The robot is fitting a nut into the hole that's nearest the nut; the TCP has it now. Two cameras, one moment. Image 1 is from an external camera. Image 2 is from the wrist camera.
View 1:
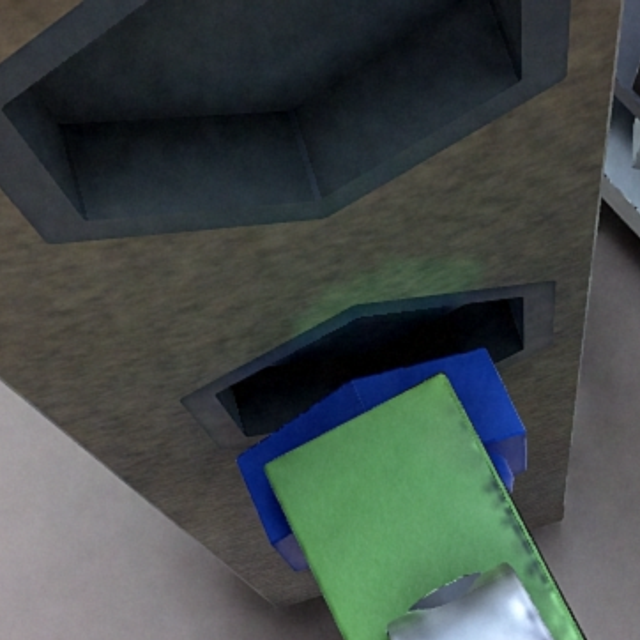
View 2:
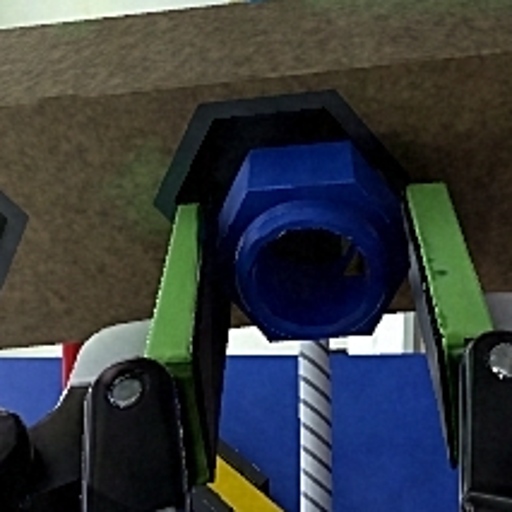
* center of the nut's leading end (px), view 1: (368, 422)
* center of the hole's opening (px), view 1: (376, 370)
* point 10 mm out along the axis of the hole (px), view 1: (399, 443)
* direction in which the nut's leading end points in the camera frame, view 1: [-0.39, -0.87, 0.31]
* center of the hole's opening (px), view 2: (280, 191)
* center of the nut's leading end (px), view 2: (309, 218)
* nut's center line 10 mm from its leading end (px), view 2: (310, 256)
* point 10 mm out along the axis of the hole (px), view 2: (282, 230)
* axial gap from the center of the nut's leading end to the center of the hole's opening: 0.48 cm
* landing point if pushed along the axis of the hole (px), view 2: (307, 200)
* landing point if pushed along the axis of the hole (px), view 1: (357, 389)

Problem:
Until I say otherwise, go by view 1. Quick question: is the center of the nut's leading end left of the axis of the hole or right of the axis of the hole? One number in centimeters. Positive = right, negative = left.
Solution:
-0.31

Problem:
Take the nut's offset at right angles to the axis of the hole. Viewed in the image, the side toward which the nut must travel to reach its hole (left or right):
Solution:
Right

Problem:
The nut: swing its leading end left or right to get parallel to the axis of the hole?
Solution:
right

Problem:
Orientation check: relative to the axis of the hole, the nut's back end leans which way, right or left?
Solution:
right

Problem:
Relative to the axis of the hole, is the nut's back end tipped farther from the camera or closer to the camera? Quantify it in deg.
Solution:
1° closer

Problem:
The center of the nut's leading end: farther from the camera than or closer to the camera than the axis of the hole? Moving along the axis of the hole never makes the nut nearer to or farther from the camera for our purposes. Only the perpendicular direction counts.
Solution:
farther

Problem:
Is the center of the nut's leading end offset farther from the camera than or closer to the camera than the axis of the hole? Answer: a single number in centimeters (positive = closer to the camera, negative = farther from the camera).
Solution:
-0.53
